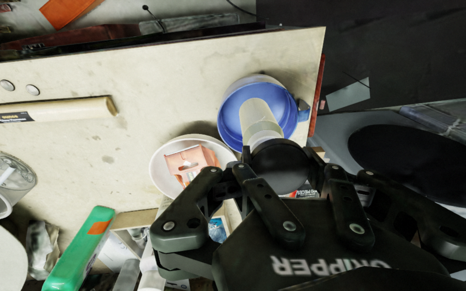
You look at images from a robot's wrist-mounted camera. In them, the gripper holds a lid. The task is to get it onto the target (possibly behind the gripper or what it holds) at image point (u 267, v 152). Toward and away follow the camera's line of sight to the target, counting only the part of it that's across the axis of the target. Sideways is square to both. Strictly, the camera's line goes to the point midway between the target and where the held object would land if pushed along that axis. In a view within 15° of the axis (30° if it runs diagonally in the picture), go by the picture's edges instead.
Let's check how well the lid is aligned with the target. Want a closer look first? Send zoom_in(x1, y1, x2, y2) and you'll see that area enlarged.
zoom_in(210, 110, 340, 240)
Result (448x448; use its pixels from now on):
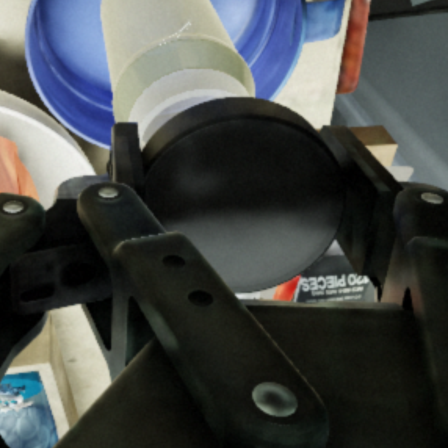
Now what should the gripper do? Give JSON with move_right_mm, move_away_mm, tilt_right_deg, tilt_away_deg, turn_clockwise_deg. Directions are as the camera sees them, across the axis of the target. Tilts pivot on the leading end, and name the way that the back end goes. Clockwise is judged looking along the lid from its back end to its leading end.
{"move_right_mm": -4.5, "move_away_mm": 10.4, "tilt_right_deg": 1, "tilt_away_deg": 11, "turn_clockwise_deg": 0}
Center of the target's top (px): (197, 144)
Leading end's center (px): (230, 187)
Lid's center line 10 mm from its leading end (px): (238, 209)
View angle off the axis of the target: 39.0 degrees
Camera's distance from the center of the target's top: 19.2 cm
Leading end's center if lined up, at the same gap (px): (223, 220)
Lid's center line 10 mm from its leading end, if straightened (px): (240, 215)
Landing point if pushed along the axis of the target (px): (203, 114)
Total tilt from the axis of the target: 11.4 degrees
